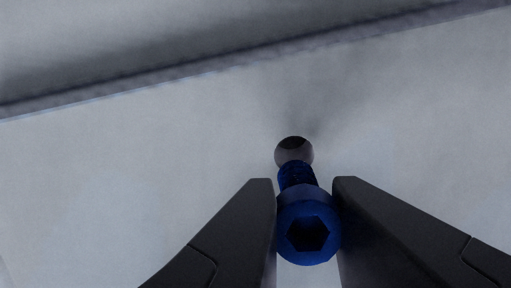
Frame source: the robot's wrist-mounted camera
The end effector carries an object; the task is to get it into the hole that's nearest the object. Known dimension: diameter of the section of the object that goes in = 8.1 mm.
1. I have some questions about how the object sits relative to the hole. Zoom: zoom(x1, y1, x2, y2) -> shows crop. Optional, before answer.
zoom(190, 90, 370, 270)
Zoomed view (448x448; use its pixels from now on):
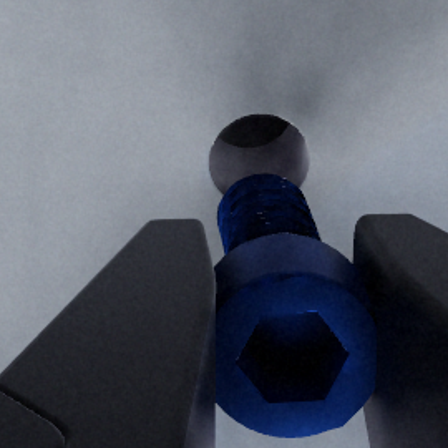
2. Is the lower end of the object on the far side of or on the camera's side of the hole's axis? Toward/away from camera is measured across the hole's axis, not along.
Far side
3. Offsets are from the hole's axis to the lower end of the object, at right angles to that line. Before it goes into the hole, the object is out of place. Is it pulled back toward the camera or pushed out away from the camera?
Pushed out
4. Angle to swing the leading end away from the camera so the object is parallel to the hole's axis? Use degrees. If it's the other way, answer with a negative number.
-5
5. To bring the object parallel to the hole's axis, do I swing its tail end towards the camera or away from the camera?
Away
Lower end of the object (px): [262, 214]
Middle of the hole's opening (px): [259, 161]
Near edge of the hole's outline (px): [251, 115]
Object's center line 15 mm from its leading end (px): [277, 282]
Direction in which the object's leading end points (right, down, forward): [-0.01, -0.29, 0.96]
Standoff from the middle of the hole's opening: 7.8 mm
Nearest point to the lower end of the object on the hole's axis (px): [266, 197]
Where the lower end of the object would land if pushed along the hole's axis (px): [256, 178]
